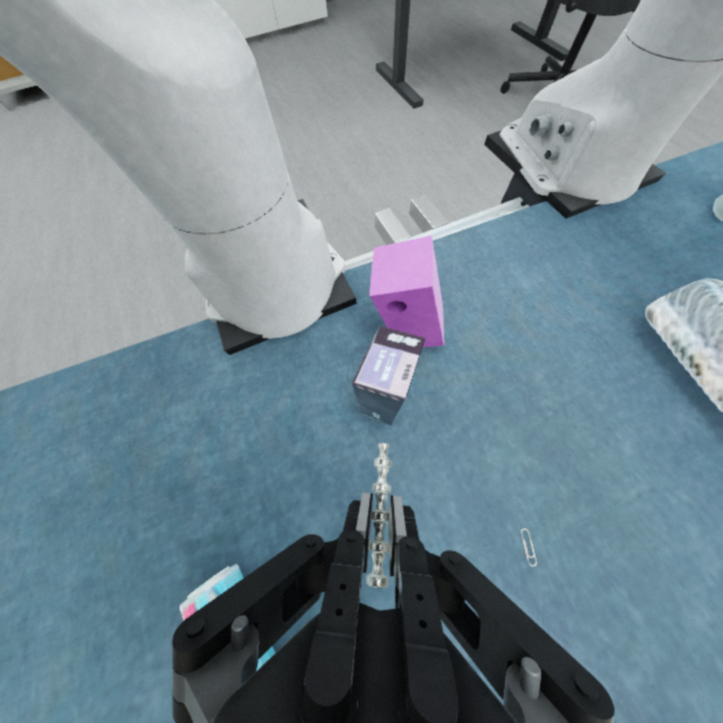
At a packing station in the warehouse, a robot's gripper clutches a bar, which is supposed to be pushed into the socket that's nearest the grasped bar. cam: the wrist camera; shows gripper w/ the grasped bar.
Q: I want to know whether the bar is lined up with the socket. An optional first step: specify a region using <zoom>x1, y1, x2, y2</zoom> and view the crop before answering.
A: <zoom>260, 240, 620, 600</zoom>
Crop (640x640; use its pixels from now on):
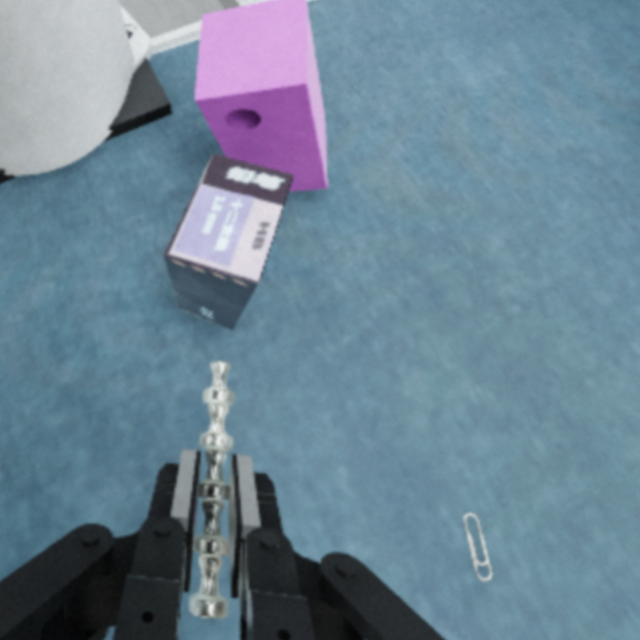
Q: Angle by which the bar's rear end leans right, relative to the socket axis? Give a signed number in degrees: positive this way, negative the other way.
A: 0.2
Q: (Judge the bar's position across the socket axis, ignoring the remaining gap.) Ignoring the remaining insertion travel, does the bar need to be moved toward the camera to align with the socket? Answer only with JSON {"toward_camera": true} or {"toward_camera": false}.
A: {"toward_camera": false}
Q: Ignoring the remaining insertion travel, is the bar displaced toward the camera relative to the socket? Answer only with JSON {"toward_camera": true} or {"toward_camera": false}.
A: {"toward_camera": true}
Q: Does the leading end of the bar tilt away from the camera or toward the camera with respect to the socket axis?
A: Away
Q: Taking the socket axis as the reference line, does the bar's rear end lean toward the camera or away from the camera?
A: Toward
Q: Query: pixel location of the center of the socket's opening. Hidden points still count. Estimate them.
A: x=242, y=119
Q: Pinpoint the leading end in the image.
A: x=220, y=361
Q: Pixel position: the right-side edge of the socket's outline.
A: x=261, y=120
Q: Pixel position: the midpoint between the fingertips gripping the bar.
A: x=214, y=490
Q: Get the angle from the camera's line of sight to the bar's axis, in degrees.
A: 75.1°
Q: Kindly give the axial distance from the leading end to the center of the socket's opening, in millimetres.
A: 118 mm
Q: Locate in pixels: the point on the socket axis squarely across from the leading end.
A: x=232, y=364
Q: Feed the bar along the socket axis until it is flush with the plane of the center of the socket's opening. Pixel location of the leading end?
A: x=233, y=113
